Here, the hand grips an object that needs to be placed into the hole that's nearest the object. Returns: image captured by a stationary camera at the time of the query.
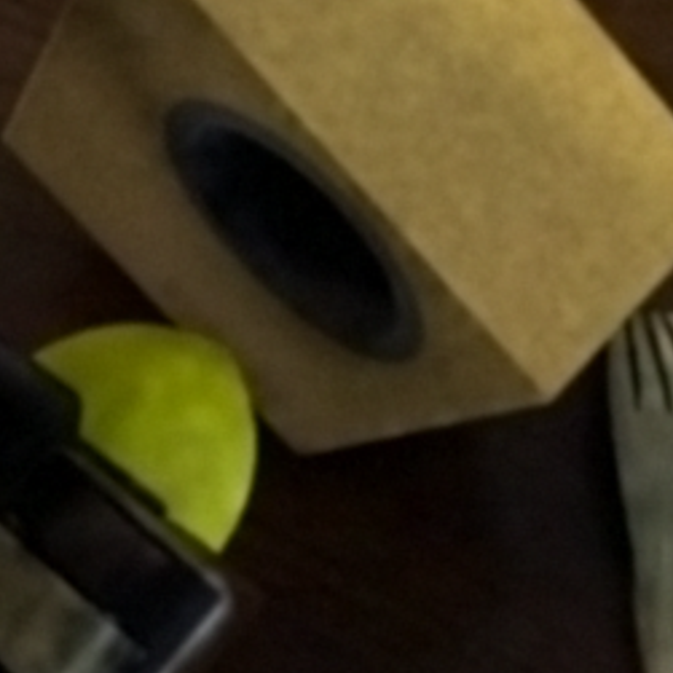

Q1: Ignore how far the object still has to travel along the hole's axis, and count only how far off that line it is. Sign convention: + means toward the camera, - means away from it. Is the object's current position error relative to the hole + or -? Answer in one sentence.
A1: The error is -.
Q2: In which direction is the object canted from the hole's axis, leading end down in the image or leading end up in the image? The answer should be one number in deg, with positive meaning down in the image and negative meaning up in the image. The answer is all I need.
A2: -1
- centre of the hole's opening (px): [290, 236]
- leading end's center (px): [225, 351]
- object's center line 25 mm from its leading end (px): [124, 454]
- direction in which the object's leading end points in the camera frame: [0.66, -0.71, 0.26]
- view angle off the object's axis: 74°
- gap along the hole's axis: 2.1 cm
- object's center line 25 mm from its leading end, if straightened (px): [122, 452]
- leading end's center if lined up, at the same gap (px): [206, 318]
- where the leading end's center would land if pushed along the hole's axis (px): [306, 271]
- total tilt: 1°
